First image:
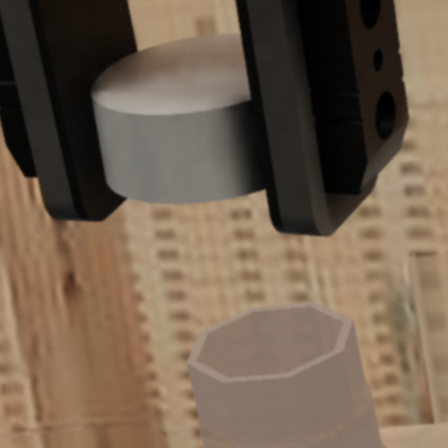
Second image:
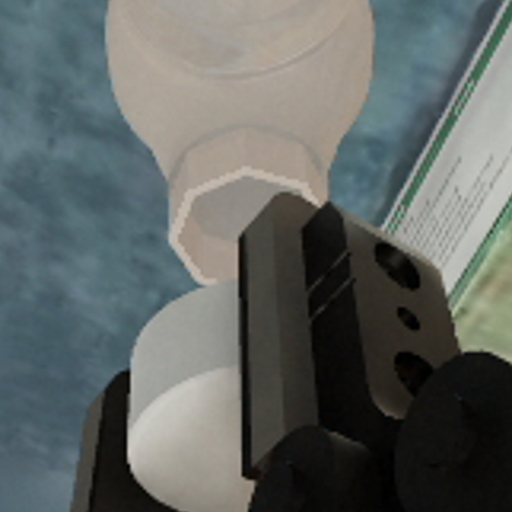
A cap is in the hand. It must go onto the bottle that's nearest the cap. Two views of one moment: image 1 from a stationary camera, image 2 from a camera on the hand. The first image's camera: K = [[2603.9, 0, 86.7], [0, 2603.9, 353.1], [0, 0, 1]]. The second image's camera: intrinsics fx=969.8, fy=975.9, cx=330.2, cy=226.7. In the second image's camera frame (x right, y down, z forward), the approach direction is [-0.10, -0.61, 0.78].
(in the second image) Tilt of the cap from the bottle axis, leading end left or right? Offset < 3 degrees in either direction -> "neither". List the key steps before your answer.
Leading end at [253, 363]
10 mm back along its center line: [258, 427]
If it were straight, that would be at [256, 425]
The difference has a component of 1.9 px right
At about 8.41 px/mm, that's 1.9 / 8.41 = 0.2 mm
Its back end leans asin(0.2 / 10) = 1° that way, so its leading end points left
=> neither

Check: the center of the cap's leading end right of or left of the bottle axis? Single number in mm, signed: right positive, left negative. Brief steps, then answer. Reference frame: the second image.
Leading end at [253, 363], bottle at [250, 234]
Gap along the axis ≈ 29.8 mm
Pushed straight on, it lands at [246, 220]
Its miss has a component of 3.7 px left
Scale that way ≈ 6.59 px/mm
Offset = 3.7 / 6.59 = 0.6 mm
=> -0.6

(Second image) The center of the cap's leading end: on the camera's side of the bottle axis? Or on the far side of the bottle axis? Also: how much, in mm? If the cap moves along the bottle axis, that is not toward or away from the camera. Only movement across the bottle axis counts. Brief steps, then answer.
The second image: leading end at [253, 363], bottle at [250, 234]
The first image: leading end at [212, 161], bottle at [269, 341]
Let g be the gap along the axis, d the offset away from the second image's camera, and s the offset to the right in the second image
s ≈ -0.6 mm
In the second image it looks 16.3 mm out along the axis: 0.62 g + 0.78 d = 16.3
In the first image it looks 26.4 mm out along the axis: 0.9 g + 0.04 d + 0.44 s = 26.4
Solving: g = 29.7 mm, d = -2.7 mm
=> camera's side, 2.7 mm

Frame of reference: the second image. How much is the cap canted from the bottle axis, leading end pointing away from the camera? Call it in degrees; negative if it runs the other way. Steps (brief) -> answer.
Leading end at [253, 363]
10 mm back along its center line: [258, 427]
If it were straight, that would be at [256, 425]
The difference has a component of 3.0 px away from the camera
At about 5.58 px/mm, that's 3.0 / 5.58 = 0.5 mm
Its back end leans asin(0.5 / 10) = 3° that way, so its leading end points towards the camera
=> -3
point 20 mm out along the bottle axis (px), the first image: [244, 218]
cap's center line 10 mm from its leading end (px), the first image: [202, 94]
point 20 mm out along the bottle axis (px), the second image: [255, 325]
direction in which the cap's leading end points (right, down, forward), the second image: [-0.12, -0.65, 0.75]
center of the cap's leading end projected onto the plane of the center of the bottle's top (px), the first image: [251, 347]

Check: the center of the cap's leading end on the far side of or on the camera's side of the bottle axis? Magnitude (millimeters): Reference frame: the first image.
camera's side, 0.8 mm

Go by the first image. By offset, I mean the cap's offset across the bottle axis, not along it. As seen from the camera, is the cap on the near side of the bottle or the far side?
near
